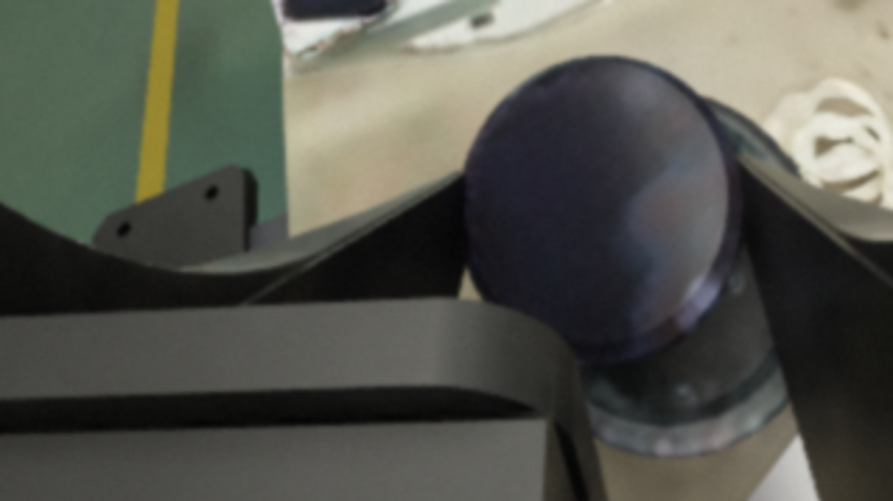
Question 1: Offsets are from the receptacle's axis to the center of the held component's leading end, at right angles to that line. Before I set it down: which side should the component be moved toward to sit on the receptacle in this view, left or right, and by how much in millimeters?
Right, 9.1 millimeters
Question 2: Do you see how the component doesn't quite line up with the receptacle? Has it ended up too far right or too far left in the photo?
It's ended up too far left.
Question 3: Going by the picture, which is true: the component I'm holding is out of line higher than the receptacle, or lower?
higher
